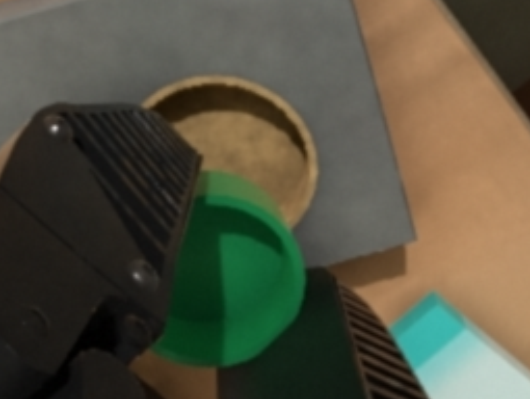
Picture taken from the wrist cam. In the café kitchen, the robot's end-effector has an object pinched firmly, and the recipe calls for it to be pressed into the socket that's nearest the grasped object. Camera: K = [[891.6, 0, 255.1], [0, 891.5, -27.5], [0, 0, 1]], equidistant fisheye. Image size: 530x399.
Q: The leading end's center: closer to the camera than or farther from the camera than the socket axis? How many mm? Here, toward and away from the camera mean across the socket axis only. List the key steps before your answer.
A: Leading end at (203, 250), socket at (216, 170)
Gap along the axis ≈ 7.5 mm
Pushed straight in, it lands at (207, 230)
Its miss has a component of 60.6 px farther from the camera
Scale that way ≈ 4.95 px/mm
Offset = 60.6 / 4.95 = 12.2 mm
Final answer: Farther, 12.2 mm

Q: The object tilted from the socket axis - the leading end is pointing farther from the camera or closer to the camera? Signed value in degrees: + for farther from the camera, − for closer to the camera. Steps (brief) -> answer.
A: Leading end at (203, 250)
10 mm back along its center line: (207, 272)
If it were straight, that would be at (199, 280)
The difference has a component of 8.4 px closer to the camera
At about 5.11 px/mm, that's 8.4 / 5.11 = 1.6 mm
Its rear end leans asin(1.6 / 10) = 9° that way, so its leading end points farther from the camera
Final answer: +9

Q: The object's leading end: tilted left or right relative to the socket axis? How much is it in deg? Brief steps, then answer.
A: Leading end at (203, 250)
10 mm back along its center line: (207, 272)
If it were straight, that would be at (199, 280)
The difference has a component of 7.0 px right
At about 6.15 px/mm, that's 7.0 / 6.15 = 1.1 mm
Its rear end leans asin(1.1 / 10) = 6° that way, so its leading end points left
Final answer: Left, 6°
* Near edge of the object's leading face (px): (215, 167)
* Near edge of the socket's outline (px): (230, 84)
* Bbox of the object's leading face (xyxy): [116, 167, 290, 327]
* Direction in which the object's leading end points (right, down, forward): [-0.11, -0.07, 0.99]
